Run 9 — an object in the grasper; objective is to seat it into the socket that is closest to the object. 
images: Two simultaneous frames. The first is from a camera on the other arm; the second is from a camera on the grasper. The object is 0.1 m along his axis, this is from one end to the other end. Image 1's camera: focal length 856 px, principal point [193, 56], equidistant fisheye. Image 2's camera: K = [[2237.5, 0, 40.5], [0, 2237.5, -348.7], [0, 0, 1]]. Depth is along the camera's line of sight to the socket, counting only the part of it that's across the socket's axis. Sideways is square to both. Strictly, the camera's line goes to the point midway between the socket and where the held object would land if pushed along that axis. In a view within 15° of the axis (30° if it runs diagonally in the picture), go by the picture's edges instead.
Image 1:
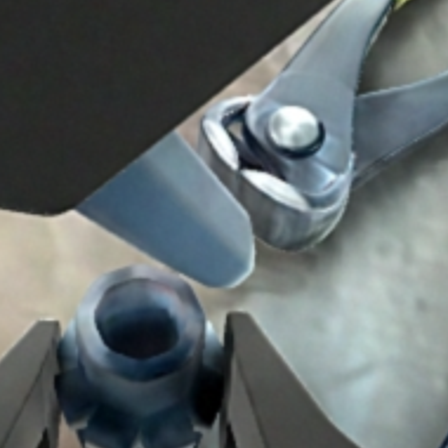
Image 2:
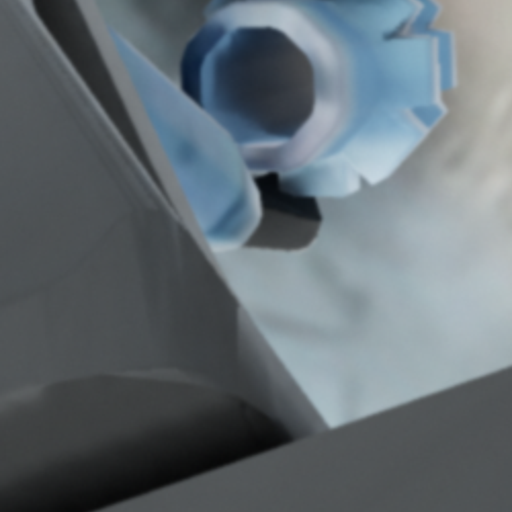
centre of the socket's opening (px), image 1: [140, 317]
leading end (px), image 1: [225, 258]
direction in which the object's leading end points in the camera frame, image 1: [0.30, 0.44, 0.85]
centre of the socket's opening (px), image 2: [257, 86]
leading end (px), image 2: [223, 211]
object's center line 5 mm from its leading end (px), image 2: [199, 191]
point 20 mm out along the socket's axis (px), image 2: [179, 107]
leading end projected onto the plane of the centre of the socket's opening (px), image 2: [255, 198]
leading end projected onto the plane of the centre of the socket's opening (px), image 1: [218, 294]
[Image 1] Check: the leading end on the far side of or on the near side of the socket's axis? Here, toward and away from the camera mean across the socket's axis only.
far side
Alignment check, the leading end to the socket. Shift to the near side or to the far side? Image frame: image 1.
near side
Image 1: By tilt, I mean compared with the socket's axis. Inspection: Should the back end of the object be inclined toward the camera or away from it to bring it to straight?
The back end should be inclined 18° away from the camera.
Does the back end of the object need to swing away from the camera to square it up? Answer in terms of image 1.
Yes
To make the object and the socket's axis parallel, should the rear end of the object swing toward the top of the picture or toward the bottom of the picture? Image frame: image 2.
down
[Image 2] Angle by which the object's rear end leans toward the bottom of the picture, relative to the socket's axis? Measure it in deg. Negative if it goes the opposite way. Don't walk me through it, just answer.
-26
